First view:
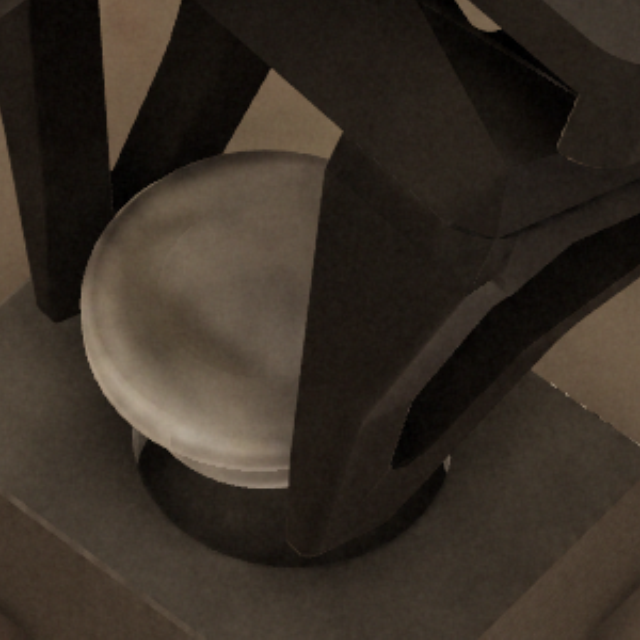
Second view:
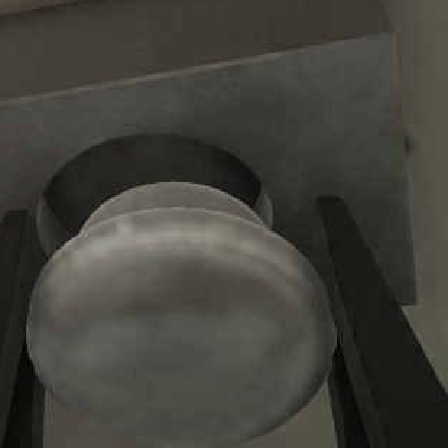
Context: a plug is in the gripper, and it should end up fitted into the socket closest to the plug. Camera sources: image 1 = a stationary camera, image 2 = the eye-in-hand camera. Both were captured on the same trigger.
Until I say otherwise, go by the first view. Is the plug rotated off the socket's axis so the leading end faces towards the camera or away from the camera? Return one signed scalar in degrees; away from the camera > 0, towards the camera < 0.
3
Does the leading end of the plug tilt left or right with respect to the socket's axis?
Right
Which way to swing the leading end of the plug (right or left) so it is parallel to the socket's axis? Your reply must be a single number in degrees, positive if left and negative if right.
2
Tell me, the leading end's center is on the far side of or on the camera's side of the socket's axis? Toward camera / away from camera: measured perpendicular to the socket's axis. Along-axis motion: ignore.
Far side
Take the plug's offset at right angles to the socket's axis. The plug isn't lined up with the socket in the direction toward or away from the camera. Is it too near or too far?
Too far
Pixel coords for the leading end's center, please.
[268, 378]
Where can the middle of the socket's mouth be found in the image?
[292, 435]
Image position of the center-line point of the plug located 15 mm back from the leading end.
[265, 305]
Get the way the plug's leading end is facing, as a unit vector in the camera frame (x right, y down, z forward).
[-0.02, 0.59, 0.81]
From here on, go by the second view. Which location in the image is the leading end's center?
[173, 262]
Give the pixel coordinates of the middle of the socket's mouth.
[153, 225]
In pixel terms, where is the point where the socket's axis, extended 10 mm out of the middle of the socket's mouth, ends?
[155, 271]
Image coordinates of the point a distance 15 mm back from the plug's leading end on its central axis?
[178, 336]
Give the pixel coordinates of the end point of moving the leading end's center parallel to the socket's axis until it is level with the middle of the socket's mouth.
[170, 217]
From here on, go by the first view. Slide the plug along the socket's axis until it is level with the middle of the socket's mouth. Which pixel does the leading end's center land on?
[267, 427]
